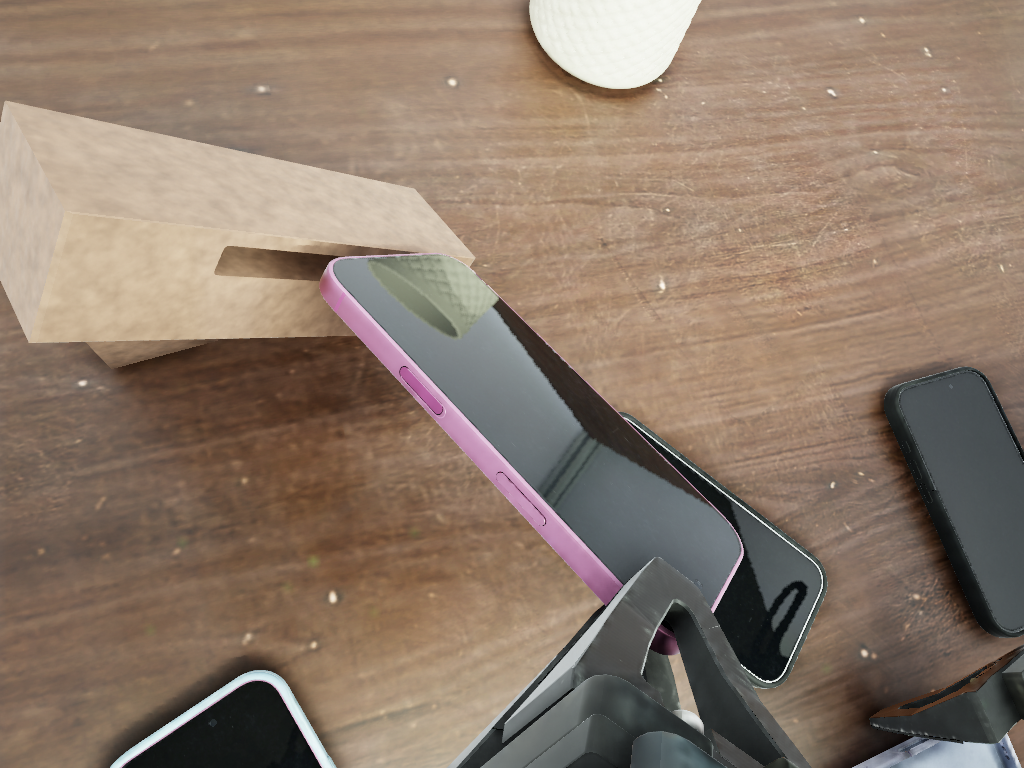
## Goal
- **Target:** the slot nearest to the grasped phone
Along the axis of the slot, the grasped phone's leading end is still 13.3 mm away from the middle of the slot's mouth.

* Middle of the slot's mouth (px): (323, 268)
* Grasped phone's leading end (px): (387, 262)
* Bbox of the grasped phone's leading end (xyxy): [318, 250, 443, 275]
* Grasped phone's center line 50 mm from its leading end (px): (486, 363)
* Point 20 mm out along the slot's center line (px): (352, 307)
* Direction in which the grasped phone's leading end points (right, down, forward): [-0.68, -0.69, 0.25]
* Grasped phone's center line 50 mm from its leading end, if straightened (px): (471, 366)
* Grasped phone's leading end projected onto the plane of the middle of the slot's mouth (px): (367, 237)
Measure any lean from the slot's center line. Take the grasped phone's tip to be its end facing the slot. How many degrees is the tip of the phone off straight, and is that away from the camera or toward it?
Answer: 7°, toward the camera
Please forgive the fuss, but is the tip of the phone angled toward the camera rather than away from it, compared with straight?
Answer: Yes
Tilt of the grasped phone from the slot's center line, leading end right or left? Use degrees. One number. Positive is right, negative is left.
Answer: -5
